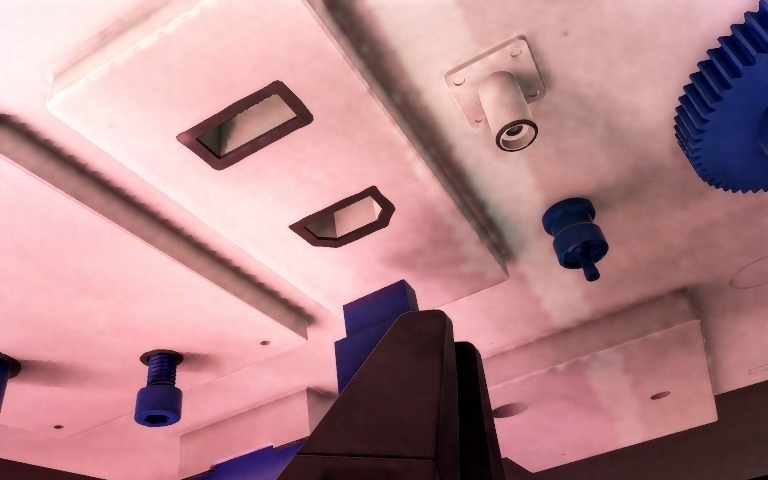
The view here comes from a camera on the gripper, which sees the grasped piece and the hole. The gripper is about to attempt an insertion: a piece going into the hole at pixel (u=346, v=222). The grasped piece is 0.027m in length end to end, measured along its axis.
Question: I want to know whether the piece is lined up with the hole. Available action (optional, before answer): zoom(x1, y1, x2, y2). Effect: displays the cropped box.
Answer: zoom(280, 140, 500, 360)
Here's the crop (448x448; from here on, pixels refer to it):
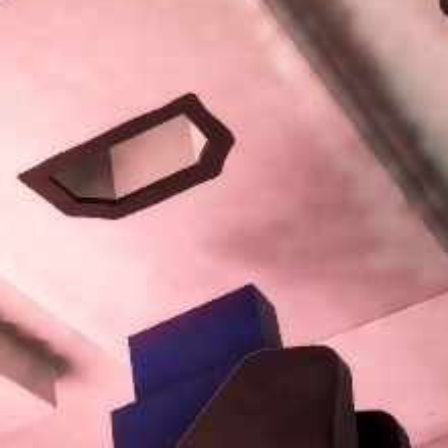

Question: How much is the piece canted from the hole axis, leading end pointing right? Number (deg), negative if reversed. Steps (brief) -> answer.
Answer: Leading end at [205, 325]
10 mm back along its center line: [216, 397]
If it were straight, that would be at [218, 401]
The difference has a component of 1.6 px left
At about 8.8 px/mm, that's 1.6 / 8.8 = 0.2 mm
Its rear end leans asin(0.2 / 10) = 1° that way, so its leading end points right
So: 1

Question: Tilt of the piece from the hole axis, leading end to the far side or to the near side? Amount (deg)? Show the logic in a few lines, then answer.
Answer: Leading end at [205, 325]
10 mm back along its center line: [216, 397]
If it were straight, that would be at [218, 401]
The difference has a component of 3.4 px to the near side
At about 4.01 px/mm, that's 3.4 / 4.01 = 0.8 mm
Its rear end leans asin(0.8 / 10) = 5° that way, so its leading end points to the far side
So: Far side, 5°

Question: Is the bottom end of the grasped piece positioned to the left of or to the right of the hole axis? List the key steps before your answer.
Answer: Leading end at [205, 325], hole at [136, 167]
Gap along the axis ≈ 15.6 mm
Pushed straight in, it lands at [186, 220]
Its miss has a component of 41.7 px right
Scale that way ≈ 8.21 px/mm
Offset = 41.7 / 8.21 = 5.1 mm
So: Right

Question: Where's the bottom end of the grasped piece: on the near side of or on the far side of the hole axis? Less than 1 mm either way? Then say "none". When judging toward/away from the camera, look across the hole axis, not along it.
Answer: Far side

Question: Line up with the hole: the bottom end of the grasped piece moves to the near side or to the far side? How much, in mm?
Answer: Near side, 12.3 mm

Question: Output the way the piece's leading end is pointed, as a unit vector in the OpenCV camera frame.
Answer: [-0.13, -0.75, 0.65]
